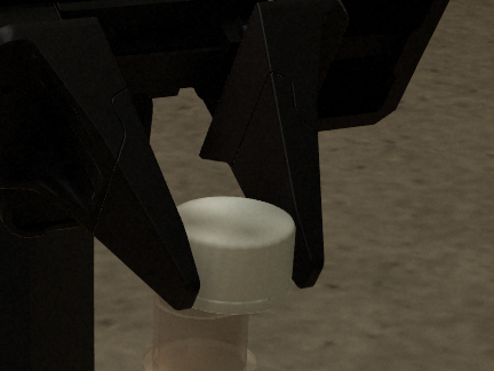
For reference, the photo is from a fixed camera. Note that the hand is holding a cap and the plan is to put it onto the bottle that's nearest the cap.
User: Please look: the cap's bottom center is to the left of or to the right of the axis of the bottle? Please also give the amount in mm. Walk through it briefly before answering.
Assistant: Bottom at (227, 287), bottle at (201, 297)
Gap along the axis ≈ 4.0 mm
Pushed straight on, it lands at (227, 301)
Its miss has a component of 25.7 px to the right
Scale that way ≈ 3.88 px/mm
Offset = 25.7 / 3.88 = 6.6 mm
Final answer: 6.6 mm right

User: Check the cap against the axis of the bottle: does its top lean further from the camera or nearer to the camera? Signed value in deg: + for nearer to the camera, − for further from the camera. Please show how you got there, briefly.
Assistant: If it were straight, the cap would be seen about 65° from end-on
It's seen about 65° from end-on
Its top leans 65 - 65 = 0°
Final answer: 0

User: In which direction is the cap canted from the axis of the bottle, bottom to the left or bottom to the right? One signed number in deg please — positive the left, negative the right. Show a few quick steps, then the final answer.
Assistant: Bottom at (227, 287)
10 mm back along its center line: (229, 251)
If it were straight, that would be at (228, 251)
The difference has a component of 1.1 px to the right
At about 3.94 px/mm, that's 1.1 / 3.94 = 0.3 mm
Its top leans asin(0.3 / 10) = 2° that way, so its bottom points to the left
Final answer: 2
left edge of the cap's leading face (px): (164, 283)
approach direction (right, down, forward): [-0.02, 0.92, 0.39]
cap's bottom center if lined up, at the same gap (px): (201, 283)
